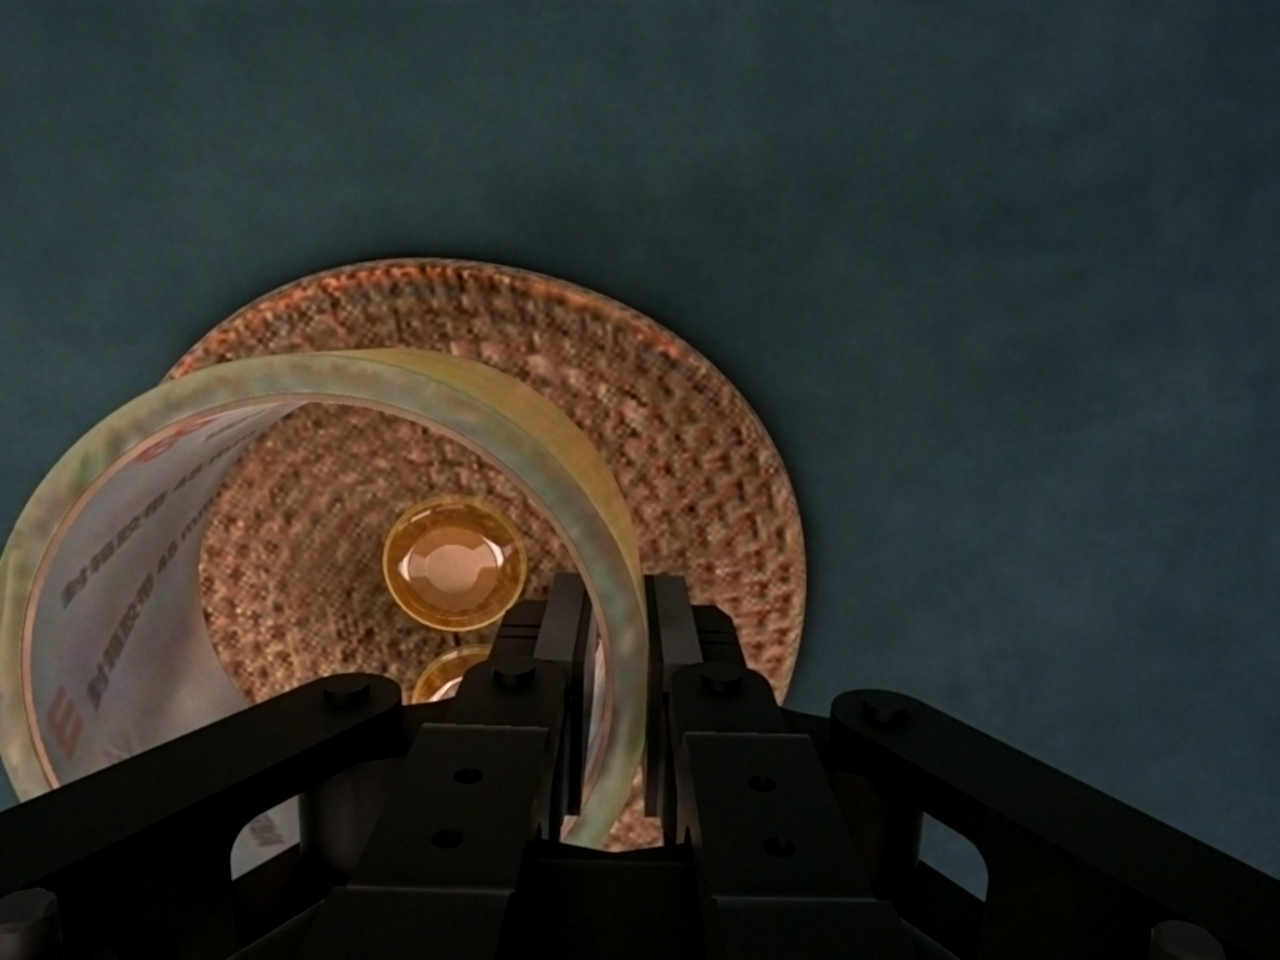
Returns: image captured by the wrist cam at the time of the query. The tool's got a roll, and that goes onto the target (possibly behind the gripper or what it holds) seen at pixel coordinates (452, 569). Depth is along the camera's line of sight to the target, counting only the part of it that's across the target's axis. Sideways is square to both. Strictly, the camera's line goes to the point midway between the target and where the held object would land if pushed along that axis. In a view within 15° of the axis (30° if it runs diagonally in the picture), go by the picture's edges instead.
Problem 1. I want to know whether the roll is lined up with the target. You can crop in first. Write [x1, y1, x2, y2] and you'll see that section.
[10, 150, 740, 880]
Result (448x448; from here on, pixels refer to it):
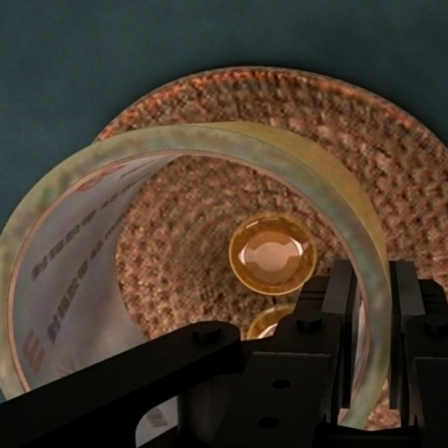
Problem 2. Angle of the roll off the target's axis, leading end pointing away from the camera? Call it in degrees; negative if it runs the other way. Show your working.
Leading end at [242, 267]
30 mm back along its center line: [217, 297]
If it were straight, that would be at [220, 308]
The difference has a component of 8.8 px toward the camera
At about 3.56 px/mm, that's 8.8 / 3.56 = 2.5 mm
Its rear end leans asin(2.5 / 30) = 5° that way, so its leading end points away from the camera
So: 5
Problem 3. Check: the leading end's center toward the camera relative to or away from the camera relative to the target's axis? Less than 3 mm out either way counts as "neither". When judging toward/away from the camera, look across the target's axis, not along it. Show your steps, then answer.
Leading end at [242, 267], target at [271, 257]
Gap along the axis ≈ 19.0 mm
Pushed straight on, it lands at [253, 247]
Its miss has a component of 1.7 px toward the camera
Scale that way ≈ 2.77 px/mm
Offset = 1.7 / 2.77 = 0.6 mm
So: neither
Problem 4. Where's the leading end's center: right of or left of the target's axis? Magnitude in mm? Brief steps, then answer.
Leading end at [242, 267], target at [271, 257]
Gap along the axis ≈ 19.0 mm
Pushed straight on, it lands at [253, 247]
Its miss has a component of 20.8 px left
Scale that way ≈ 2.97 px/mm
Offset = 20.8 / 2.97 = 7.0 mm
So: left, 7.0 mm
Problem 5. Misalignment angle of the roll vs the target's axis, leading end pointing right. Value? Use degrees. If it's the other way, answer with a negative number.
4
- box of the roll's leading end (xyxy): [96, 122, 386, 402]
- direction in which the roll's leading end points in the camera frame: [-0.02, -0.15, 0.99]
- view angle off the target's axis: 21 degrees
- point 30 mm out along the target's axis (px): [256, 292]
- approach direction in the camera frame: [-0.04, -0.25, 0.97]
